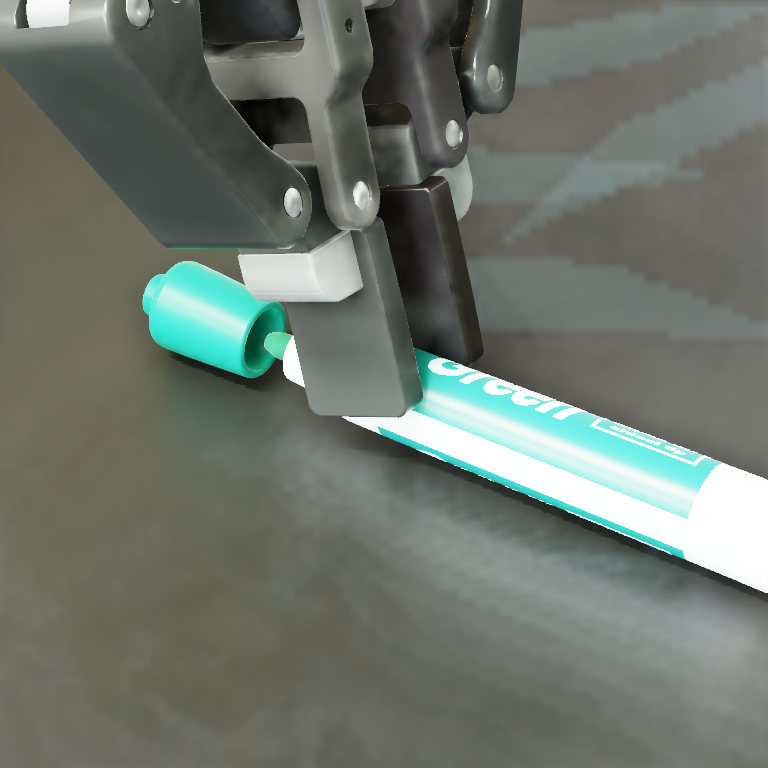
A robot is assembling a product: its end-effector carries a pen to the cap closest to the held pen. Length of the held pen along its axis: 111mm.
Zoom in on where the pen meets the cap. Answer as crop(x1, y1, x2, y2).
crop(190, 270, 310, 390)
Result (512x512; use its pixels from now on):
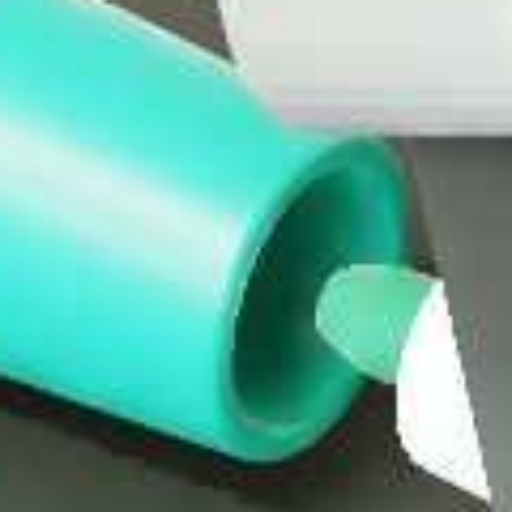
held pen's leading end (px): (333, 300)
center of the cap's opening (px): (315, 298)
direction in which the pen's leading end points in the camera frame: [-0.84, -0.33, 0.43]
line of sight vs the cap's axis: 61°
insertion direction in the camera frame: [-0.84, -0.32, 0.44]
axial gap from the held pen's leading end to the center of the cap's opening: 2.3 mm
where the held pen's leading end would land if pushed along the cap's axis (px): (293, 284)

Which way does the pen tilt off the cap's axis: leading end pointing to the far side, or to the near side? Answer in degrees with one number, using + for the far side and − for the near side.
-1

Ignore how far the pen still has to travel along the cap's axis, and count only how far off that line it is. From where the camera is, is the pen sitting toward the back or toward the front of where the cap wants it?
front
